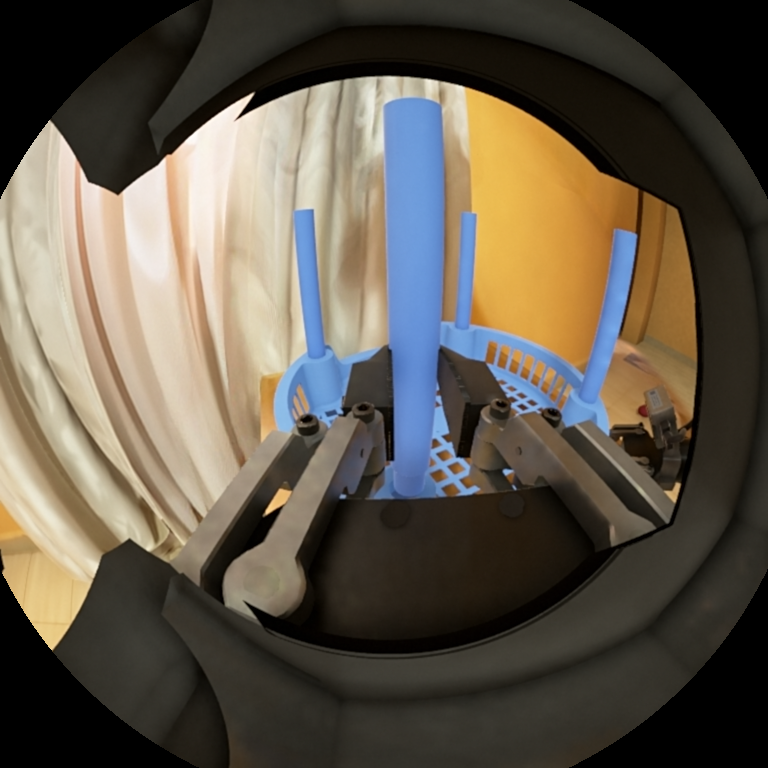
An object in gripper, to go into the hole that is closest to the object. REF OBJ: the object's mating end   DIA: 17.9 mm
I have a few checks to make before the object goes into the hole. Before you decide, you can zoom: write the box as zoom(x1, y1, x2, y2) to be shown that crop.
zoom(340, 380, 490, 530)
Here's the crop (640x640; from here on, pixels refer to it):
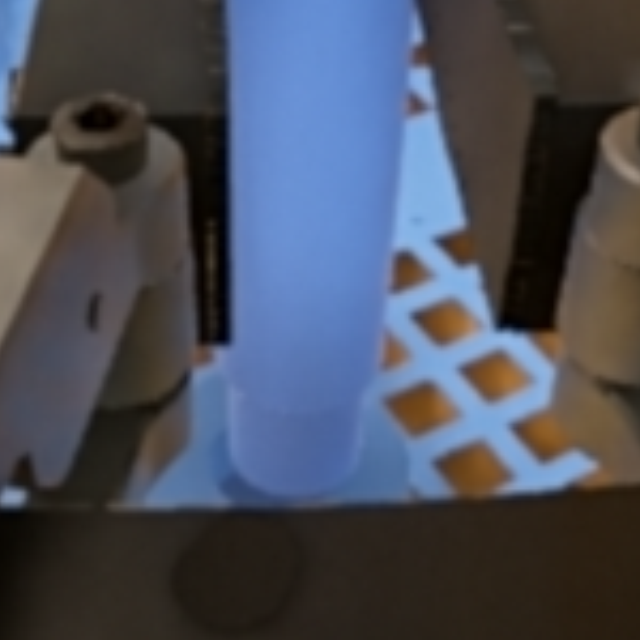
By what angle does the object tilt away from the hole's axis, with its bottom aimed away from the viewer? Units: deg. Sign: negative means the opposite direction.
0.2
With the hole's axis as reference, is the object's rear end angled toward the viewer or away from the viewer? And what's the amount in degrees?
Toward, 0.2°
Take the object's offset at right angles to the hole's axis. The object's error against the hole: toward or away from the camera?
Toward
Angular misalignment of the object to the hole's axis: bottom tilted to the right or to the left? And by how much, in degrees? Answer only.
Right, 0.6°
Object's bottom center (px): (294, 450)
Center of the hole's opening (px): (273, 461)
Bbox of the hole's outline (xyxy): [207, 412, 339, 513]
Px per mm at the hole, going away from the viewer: 5.4
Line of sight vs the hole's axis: 39.0°
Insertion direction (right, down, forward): [0.02, 0.86, 0.51]
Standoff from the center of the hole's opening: 5.0 mm
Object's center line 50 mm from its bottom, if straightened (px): (311, 166)
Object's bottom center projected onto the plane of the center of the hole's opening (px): (293, 472)
